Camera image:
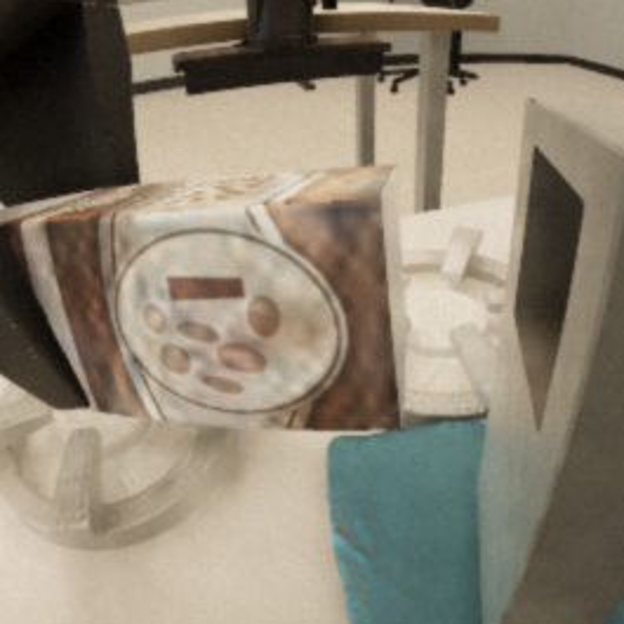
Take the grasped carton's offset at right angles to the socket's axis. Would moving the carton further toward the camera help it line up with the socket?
Yes
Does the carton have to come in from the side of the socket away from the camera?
Yes
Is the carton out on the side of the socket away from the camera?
Yes
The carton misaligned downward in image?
Yes
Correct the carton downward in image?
No
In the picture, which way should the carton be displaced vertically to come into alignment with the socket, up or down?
Up
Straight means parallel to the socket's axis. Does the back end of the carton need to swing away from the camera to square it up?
Yes
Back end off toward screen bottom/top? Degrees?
Toward screen bottom, 6°
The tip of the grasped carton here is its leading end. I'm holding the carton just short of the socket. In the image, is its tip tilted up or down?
Up
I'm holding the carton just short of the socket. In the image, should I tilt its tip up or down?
Down
